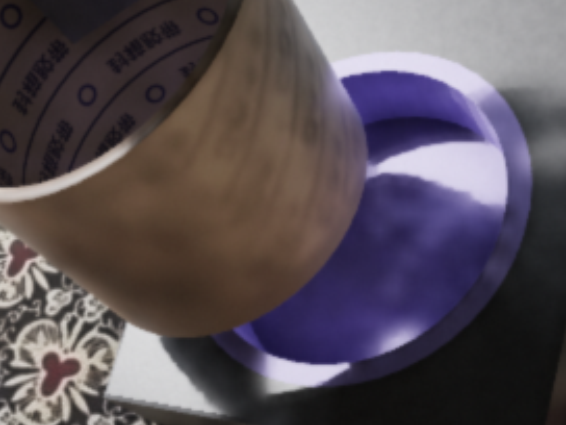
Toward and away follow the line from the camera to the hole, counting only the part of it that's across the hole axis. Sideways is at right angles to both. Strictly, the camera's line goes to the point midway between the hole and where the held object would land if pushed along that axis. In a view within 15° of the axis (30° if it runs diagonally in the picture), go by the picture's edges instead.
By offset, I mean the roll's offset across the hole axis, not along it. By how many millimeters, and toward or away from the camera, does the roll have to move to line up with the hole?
19.6 mm toward the camera.

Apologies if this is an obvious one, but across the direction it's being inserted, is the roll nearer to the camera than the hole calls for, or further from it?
further

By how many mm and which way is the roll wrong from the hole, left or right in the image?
18.7 mm left

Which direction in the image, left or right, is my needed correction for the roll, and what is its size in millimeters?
Right, 18.7 mm

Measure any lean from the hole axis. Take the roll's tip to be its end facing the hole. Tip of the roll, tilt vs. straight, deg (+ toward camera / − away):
4°

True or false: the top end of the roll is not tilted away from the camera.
False

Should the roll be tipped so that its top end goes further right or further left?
left

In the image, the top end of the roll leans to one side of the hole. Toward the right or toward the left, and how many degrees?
Toward the right, 3°

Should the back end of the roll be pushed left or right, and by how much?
Left, 3°
